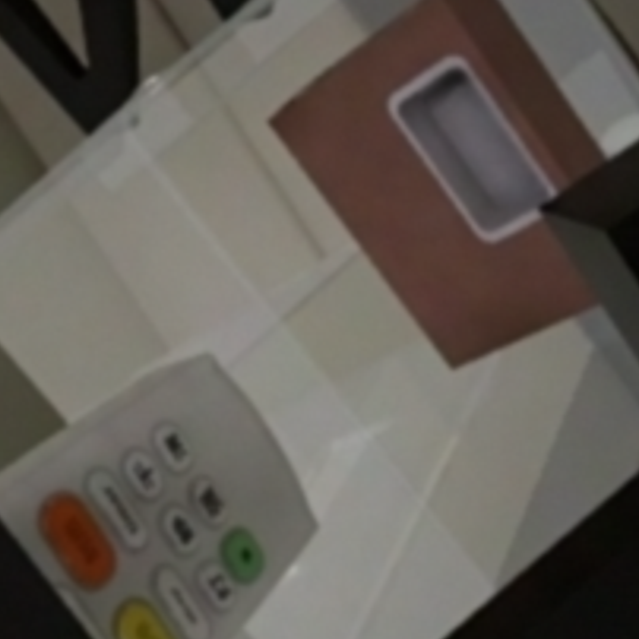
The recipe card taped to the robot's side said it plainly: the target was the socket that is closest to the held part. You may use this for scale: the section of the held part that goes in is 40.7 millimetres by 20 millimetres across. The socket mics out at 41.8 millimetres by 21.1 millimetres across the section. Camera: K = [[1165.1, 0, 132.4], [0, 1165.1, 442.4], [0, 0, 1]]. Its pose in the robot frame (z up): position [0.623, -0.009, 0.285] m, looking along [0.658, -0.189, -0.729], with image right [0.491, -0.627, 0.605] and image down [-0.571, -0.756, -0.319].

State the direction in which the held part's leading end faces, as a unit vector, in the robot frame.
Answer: [0.98, -0.08, 0.20]

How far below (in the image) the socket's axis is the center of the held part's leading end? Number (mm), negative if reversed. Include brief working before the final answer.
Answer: Leading end at (245, 440), socket at (472, 152)
Gap along the axis ≈ 130.2 mm
Pushed straight in, it lands at (464, 147)
Its miss has a component of 3.4 px up in the image
Scale that way ≈ 3.71 px/mm
Offset = 3.4 / 3.71 = 0.9 mm
Answer: -0.9

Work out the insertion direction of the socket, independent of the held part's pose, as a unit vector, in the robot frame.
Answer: [1.00, 0.00, 0.00]

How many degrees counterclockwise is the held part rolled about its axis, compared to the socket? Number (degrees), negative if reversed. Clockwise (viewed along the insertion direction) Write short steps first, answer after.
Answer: Across its leading end, its midline runs from (205, 376) to (283, 502)
Matched to the socket, that would run from (201, 378) to (288, 501)
So it's rolled about 5° clockwise
Answer: -5

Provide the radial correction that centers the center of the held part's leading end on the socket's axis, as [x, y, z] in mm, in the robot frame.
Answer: [0.0, -2.2, 0.8]

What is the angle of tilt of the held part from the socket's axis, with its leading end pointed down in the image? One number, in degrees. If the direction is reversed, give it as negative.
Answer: -5

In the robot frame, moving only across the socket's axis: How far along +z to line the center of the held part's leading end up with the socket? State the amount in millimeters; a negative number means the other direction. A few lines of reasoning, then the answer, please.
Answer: Move right ≈ 2.1 mm, along [0.00, -0.72, 0.69]
Move down in the image ≈ 0.9 mm, along [0.00, -0.69, -0.72]
z: 2.1 × 0.69 + 0.9 × -0.72 = 0.8 mm
Answer: 0.8

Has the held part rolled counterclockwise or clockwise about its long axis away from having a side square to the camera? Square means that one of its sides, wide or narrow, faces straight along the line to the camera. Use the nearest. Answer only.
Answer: clockwise

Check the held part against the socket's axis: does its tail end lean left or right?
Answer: left

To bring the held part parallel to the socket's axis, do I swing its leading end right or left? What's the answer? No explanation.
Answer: left

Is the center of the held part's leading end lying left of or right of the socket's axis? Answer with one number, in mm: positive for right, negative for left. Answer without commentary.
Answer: -2.1

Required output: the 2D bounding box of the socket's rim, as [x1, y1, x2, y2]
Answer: [392, 61, 554, 236]

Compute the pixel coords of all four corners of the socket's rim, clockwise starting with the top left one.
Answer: (392, 107), (459, 61), (554, 198), (484, 236)

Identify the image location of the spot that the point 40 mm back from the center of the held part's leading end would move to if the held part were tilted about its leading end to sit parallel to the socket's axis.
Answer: (136, 585)

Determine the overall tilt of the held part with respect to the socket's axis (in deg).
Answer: 12 degrees
